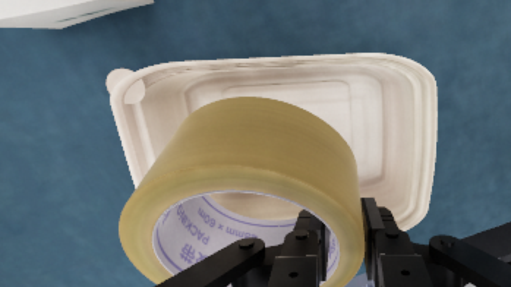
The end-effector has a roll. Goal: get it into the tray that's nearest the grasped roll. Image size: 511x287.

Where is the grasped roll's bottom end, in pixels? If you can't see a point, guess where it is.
(266, 175)
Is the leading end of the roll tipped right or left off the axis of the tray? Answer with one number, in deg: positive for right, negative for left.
2
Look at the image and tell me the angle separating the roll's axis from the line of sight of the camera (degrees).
44°
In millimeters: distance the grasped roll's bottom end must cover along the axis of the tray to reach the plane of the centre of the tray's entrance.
20.0 mm
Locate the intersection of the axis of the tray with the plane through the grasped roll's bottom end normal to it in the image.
(290, 180)
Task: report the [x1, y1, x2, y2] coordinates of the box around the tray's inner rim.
[108, 53, 435, 260]
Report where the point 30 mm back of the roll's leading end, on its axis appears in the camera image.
(255, 218)
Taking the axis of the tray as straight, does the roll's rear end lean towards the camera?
No
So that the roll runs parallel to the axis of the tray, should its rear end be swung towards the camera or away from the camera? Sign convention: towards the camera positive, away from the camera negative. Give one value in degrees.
15
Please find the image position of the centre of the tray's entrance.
(291, 164)
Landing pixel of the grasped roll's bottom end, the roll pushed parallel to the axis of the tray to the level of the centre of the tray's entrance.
(270, 160)
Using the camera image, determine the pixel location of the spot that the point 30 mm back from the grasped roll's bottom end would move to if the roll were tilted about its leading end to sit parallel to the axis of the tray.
(259, 205)
